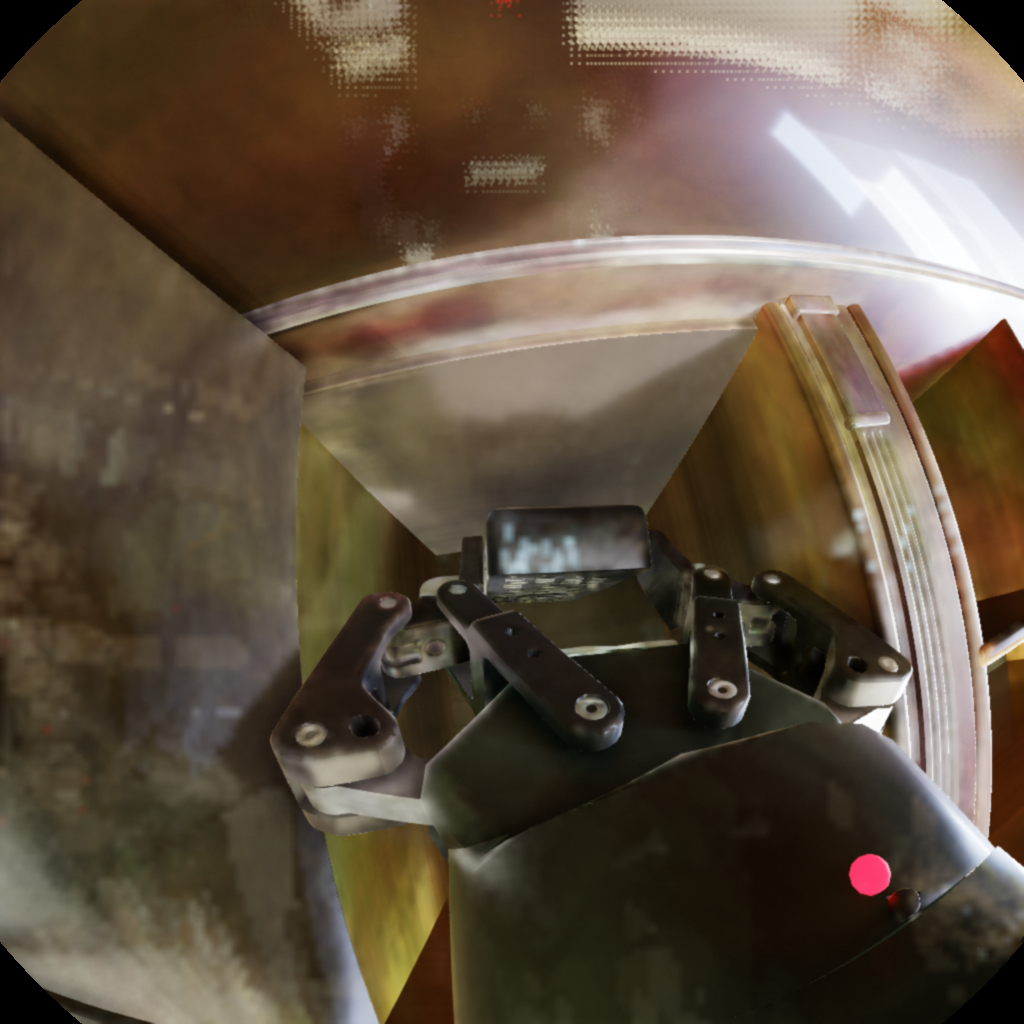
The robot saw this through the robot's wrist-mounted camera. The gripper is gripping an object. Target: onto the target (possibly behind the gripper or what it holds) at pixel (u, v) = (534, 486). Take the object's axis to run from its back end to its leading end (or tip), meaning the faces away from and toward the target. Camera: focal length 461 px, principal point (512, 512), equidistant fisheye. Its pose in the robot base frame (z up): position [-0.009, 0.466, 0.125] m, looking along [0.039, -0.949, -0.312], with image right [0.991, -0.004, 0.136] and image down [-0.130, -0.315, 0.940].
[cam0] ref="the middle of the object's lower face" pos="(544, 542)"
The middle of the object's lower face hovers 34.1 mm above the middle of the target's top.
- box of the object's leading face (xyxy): [485, 502, 645, 565]
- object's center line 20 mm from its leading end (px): (546, 584)
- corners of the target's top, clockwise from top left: (276, 400), (761, 327), (641, 524), (435, 555)
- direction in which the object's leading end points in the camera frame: [-0.04, -0.96, 0.26]
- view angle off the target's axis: 69 degrees
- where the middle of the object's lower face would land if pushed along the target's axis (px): (533, 477)
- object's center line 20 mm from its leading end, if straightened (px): (550, 583)
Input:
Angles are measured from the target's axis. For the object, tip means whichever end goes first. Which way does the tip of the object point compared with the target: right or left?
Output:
Right
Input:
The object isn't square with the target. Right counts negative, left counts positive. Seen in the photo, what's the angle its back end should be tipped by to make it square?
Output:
-6°
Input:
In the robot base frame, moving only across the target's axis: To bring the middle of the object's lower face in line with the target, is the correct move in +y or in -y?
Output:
-y
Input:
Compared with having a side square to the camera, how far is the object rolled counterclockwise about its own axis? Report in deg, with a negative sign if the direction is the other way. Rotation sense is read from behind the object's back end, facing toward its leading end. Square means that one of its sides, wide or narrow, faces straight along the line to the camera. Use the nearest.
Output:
-8
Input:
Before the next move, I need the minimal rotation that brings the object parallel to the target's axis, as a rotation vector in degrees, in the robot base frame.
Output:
[-3, 5, 0]
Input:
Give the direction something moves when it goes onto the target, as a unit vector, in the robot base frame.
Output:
[0.00, 0.00, -1.00]
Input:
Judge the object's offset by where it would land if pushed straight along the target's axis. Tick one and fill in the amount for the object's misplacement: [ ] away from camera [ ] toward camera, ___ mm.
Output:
Toward camera, 13 mm
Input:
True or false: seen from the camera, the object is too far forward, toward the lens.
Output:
True
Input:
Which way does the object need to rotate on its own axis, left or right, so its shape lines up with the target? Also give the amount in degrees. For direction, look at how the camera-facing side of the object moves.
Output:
left, 8 degrees
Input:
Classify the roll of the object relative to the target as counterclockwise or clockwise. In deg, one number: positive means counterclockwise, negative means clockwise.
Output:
-8
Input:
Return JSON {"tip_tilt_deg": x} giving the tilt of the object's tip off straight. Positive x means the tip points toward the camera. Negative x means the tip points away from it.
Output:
{"tip_tilt_deg": 3}
